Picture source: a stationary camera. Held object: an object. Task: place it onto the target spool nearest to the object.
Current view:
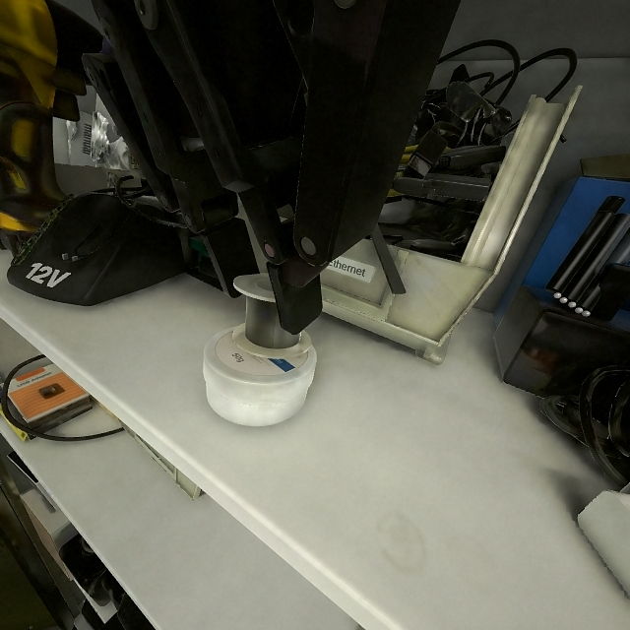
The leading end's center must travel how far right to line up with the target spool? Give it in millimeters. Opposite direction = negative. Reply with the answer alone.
-4
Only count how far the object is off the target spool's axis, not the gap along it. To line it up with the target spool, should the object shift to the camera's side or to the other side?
the camera's side
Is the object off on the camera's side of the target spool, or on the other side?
the other side
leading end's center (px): (272, 337)
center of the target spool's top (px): (263, 347)
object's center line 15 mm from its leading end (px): (275, 314)
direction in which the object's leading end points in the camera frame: [-0.17, 0.90, 0.40]
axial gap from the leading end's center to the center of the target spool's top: 1 mm
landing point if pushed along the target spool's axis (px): (272, 339)
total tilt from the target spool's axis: 1°
